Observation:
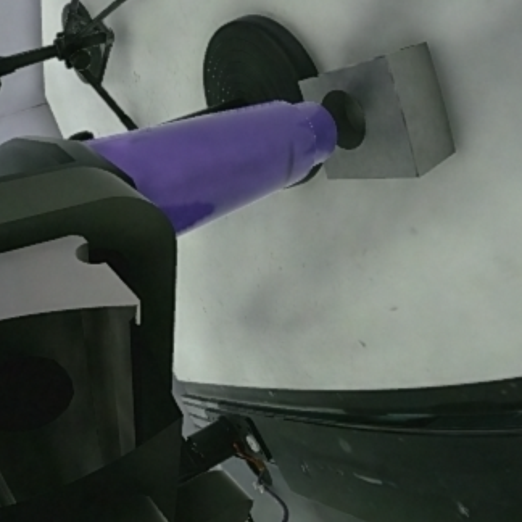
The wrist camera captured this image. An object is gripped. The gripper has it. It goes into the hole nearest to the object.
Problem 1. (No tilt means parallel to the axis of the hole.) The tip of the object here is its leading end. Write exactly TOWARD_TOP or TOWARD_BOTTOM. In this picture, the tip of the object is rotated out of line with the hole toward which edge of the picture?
TOWARD_BOTTOM
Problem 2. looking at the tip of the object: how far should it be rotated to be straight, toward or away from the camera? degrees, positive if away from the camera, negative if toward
-16°
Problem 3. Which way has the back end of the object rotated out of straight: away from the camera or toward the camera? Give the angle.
Toward the camera, 16°
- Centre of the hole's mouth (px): (342, 120)
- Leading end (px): (311, 132)
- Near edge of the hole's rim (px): (362, 111)
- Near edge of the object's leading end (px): (336, 122)
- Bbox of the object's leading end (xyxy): [287, 101, 338, 162]
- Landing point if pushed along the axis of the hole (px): (342, 118)
